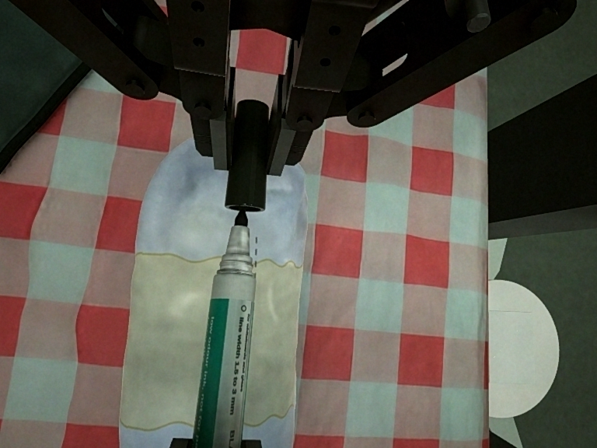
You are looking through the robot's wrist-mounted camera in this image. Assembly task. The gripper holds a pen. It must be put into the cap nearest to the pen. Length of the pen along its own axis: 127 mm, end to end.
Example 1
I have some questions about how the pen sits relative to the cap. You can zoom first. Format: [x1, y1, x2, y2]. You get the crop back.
[200, 190, 300, 290]
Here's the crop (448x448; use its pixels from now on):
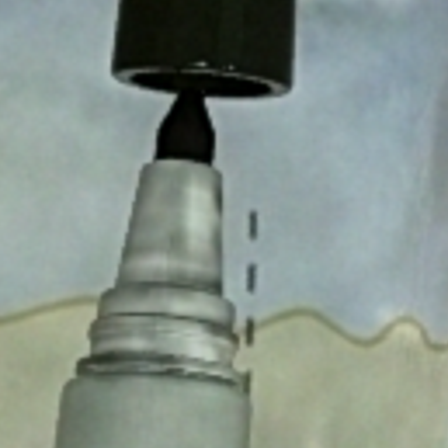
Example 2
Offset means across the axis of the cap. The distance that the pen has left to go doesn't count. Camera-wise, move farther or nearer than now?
Farther
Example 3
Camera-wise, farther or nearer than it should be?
Nearer
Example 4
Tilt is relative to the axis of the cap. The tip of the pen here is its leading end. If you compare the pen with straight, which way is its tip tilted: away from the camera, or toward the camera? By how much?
Away from the camera, 11 degrees
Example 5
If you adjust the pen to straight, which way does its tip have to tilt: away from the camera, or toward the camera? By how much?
Toward the camera, 11 degrees
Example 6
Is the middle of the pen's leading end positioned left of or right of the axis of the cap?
Left
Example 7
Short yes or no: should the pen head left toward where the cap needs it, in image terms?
No
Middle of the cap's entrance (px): [202, 84]
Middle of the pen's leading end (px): [191, 90]
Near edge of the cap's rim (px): [203, 72]
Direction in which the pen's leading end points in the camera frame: [0.05, -0.95, 0.32]
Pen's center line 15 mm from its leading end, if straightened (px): [177, 260]
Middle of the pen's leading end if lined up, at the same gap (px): [201, 97]
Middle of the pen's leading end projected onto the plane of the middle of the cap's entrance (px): [192, 77]
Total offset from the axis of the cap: 4 mm
